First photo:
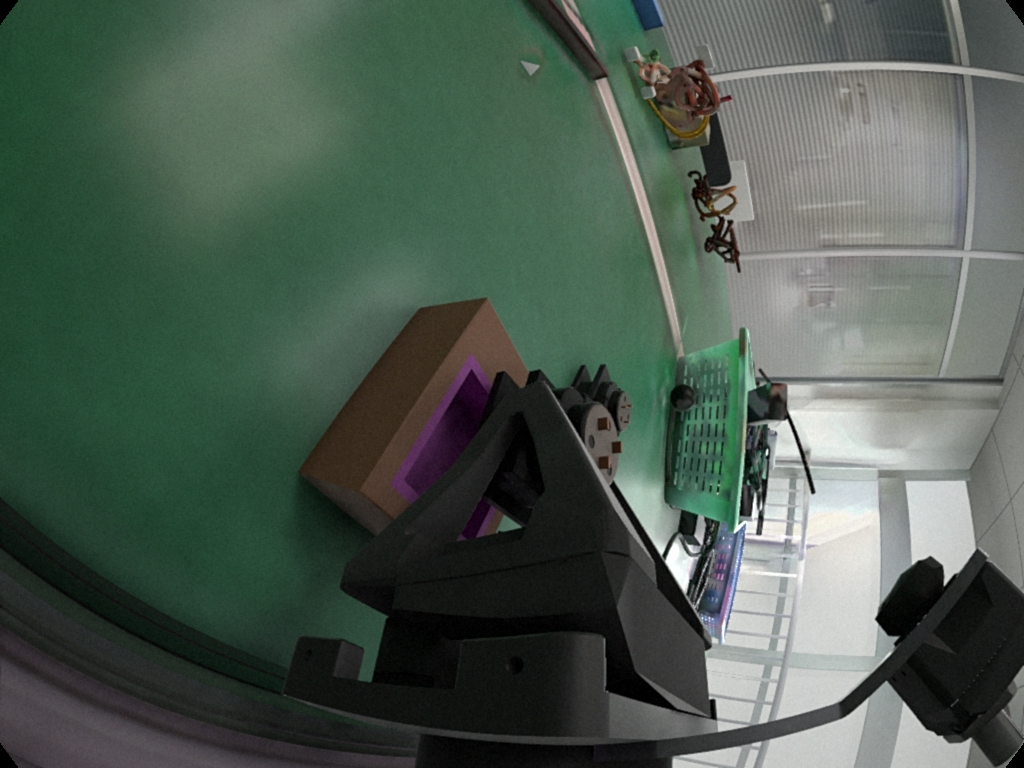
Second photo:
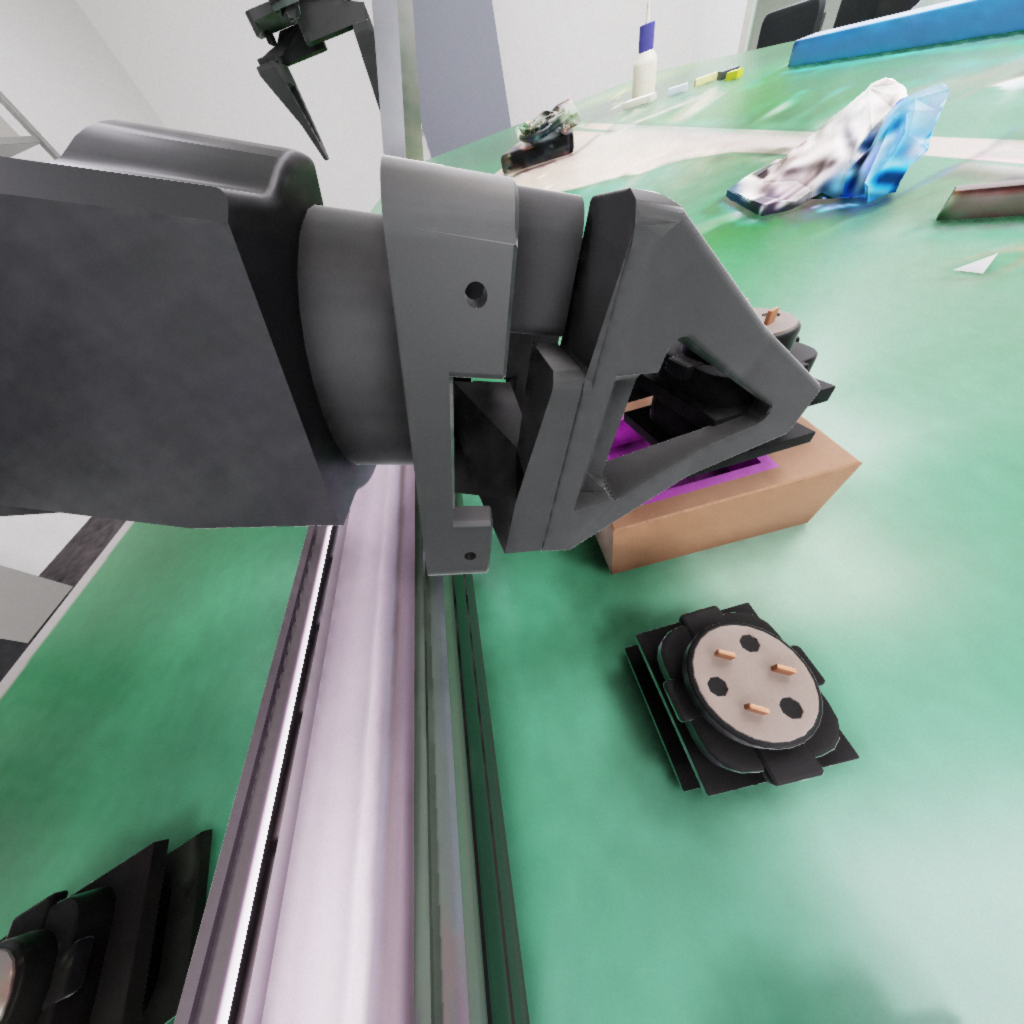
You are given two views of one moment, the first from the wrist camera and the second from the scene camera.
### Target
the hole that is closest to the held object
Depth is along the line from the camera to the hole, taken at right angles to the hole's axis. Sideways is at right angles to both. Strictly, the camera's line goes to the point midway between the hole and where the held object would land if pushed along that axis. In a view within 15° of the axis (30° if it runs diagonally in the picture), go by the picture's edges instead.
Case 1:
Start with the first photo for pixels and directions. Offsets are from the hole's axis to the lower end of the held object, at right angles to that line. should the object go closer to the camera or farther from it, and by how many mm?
closer to the camera, 11.1 mm
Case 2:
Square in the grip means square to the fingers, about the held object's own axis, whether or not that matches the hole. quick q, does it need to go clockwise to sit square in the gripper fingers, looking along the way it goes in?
yes
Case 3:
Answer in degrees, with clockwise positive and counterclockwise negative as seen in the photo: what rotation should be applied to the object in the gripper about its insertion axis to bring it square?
+6°
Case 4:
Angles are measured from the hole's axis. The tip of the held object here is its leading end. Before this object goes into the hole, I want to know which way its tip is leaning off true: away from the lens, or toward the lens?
Away from the lens
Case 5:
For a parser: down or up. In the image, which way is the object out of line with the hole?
up
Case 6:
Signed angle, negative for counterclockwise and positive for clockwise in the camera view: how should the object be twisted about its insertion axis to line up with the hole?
6°
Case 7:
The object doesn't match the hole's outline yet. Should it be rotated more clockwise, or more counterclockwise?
It should be rotated more clockwise.
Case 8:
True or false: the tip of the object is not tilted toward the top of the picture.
True
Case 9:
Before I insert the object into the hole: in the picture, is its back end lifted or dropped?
Lifted
